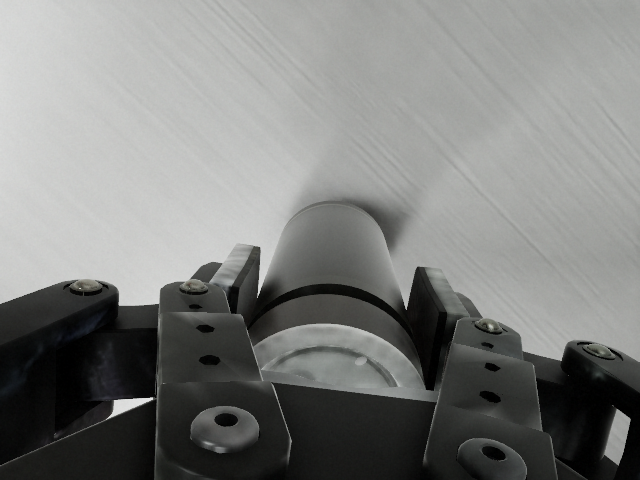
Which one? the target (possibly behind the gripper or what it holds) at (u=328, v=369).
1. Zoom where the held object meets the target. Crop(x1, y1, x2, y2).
crop(160, 90, 550, 480)
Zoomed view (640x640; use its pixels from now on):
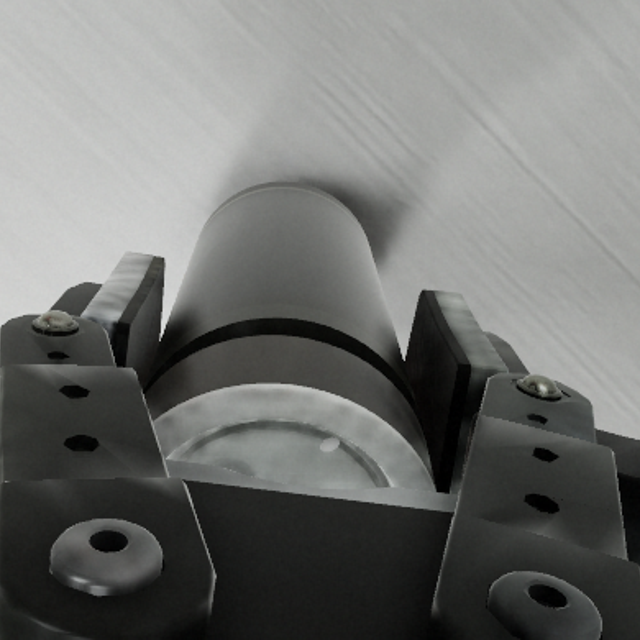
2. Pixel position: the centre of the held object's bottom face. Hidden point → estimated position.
(274, 472)
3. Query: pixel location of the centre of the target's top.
(276, 458)
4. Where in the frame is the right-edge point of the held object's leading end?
(428, 478)
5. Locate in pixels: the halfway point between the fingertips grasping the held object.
(283, 326)
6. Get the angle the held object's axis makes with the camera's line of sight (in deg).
35°
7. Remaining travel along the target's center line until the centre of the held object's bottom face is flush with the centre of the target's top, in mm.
3 mm
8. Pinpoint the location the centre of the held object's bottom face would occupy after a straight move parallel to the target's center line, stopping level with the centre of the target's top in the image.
(274, 461)
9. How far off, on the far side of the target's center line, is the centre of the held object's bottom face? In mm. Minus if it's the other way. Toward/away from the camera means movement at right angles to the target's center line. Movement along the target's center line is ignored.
1
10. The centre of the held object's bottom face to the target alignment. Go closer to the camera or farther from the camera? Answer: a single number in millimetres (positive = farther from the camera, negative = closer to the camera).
-1
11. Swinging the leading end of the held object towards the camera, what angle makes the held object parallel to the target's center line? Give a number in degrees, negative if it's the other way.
-6
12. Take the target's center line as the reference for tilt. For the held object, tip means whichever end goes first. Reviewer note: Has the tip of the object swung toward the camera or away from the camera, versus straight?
The tip has swung 6° toward the camera.
